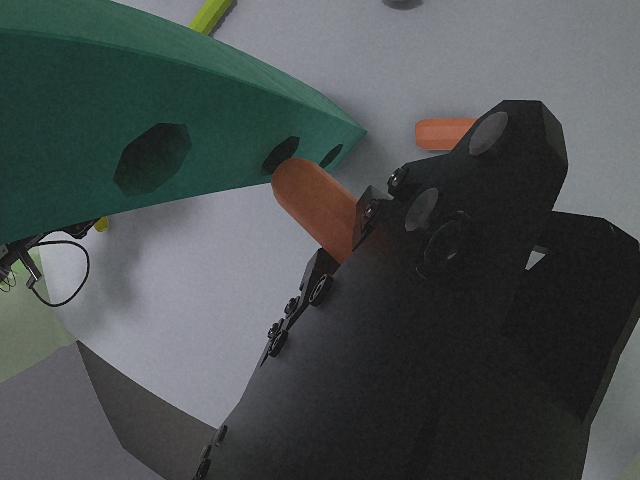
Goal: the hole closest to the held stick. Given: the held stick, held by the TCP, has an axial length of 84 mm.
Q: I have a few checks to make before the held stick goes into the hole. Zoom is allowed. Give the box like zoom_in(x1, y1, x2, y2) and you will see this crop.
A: zoom_in(210, 90, 400, 280)
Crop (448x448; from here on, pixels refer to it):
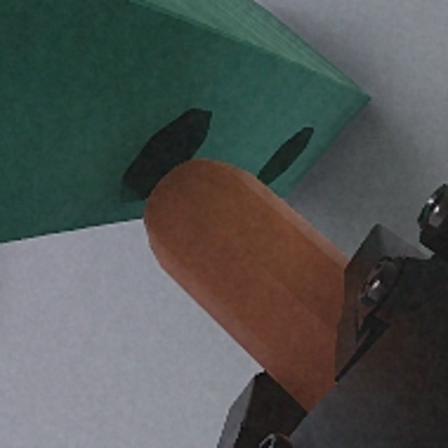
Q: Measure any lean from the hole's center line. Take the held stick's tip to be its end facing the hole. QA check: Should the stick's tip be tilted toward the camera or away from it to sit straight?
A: The tip should be tilted 11° toward the camera.
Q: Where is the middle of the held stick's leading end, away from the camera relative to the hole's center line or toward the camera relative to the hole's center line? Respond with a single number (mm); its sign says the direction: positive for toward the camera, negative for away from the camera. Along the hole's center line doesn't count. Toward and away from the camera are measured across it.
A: +4
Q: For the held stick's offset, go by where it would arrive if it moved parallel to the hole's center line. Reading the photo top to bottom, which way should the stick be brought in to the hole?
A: Toward the top
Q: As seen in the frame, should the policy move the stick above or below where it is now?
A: Above
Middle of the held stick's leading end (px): [176, 193]
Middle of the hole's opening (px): [166, 156]
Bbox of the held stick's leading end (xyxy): [138, 153, 212, 231]
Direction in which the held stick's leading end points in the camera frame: [-0.69, -0.67, 0.26]
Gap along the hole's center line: 7 mm
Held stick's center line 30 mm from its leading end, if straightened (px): [314, 326]
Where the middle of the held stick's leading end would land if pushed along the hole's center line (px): [147, 165]
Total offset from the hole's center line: 5 mm
